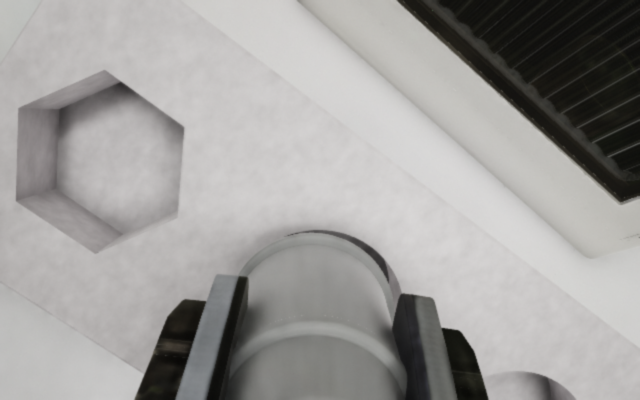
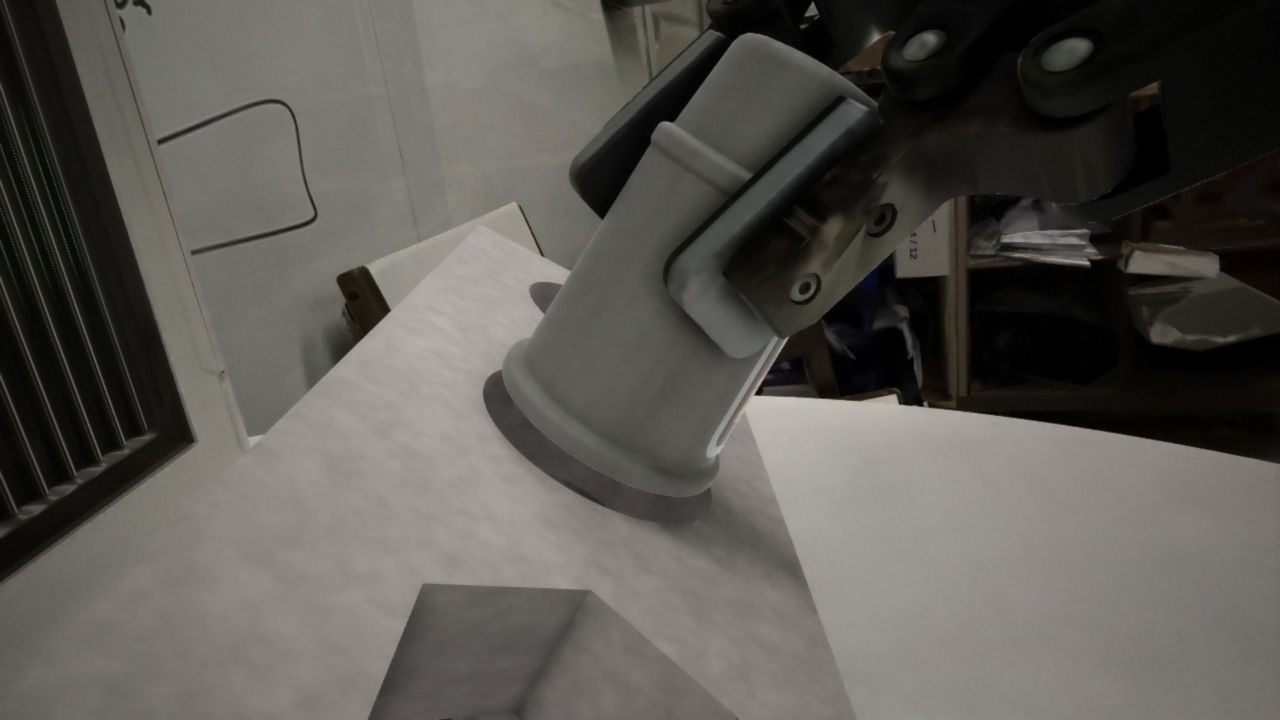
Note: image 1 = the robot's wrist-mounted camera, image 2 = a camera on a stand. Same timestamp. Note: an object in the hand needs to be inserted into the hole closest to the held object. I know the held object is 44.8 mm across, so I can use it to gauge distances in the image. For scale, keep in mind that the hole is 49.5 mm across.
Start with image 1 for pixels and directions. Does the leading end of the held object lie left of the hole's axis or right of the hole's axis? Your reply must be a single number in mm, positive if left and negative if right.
+2
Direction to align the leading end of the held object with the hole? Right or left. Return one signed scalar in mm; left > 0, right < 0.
-2
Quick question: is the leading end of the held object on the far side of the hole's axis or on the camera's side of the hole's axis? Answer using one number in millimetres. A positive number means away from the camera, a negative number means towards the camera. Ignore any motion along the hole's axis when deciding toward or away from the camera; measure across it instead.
-3
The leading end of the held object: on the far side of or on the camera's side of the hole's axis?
camera's side
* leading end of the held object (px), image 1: (310, 311)
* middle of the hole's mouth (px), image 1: (317, 315)
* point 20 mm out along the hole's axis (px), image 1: (321, 345)
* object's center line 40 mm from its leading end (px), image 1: (313, 386)
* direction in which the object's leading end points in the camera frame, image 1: [-0.03, -0.16, 0.99]
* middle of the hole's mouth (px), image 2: (601, 438)
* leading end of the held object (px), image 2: (608, 420)
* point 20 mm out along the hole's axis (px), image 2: (651, 352)
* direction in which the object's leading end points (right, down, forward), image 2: [-0.48, 0.82, 0.30]
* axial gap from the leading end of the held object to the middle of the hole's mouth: 5 mm
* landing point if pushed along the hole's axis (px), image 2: (595, 443)
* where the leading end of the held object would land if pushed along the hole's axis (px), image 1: (310, 304)
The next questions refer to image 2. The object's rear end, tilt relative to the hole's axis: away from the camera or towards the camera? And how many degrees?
towards, 1°
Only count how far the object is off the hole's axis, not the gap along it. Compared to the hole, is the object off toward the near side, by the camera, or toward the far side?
Toward the near side, 4 mm.
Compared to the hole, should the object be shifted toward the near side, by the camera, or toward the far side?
Toward the far side, 4 mm.
